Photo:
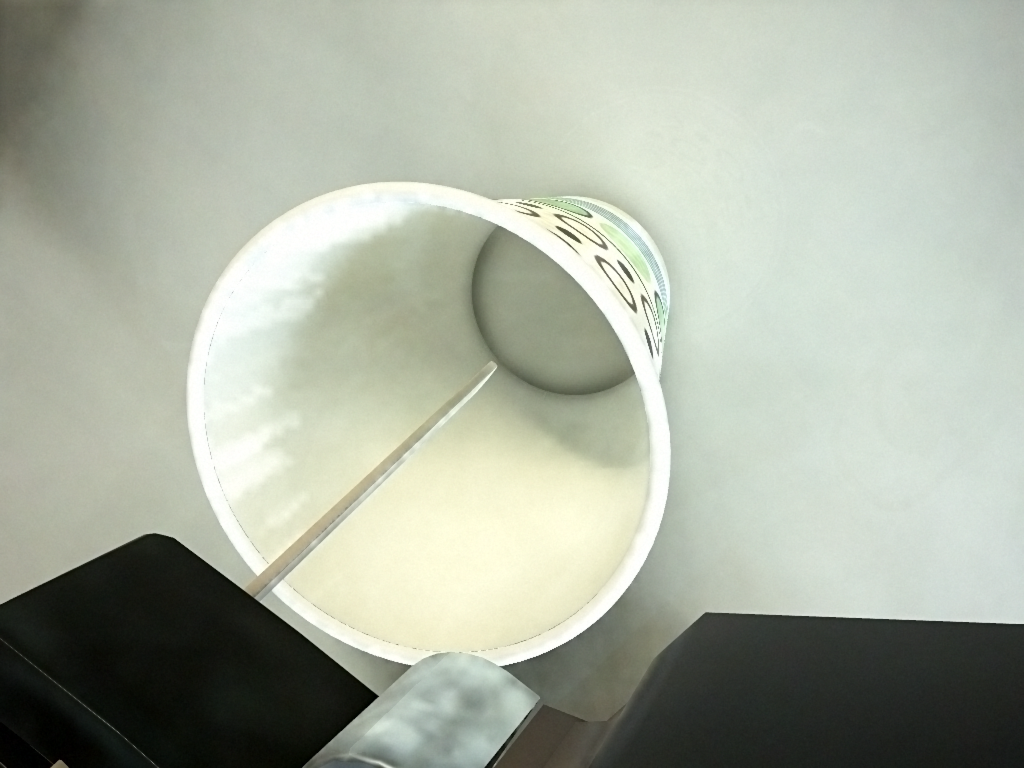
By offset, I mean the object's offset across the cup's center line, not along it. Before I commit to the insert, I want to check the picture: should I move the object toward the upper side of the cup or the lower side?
Move it toward the lower side in the picture.

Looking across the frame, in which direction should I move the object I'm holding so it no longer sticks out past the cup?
To the left.

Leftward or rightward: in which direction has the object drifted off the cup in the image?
Rightward
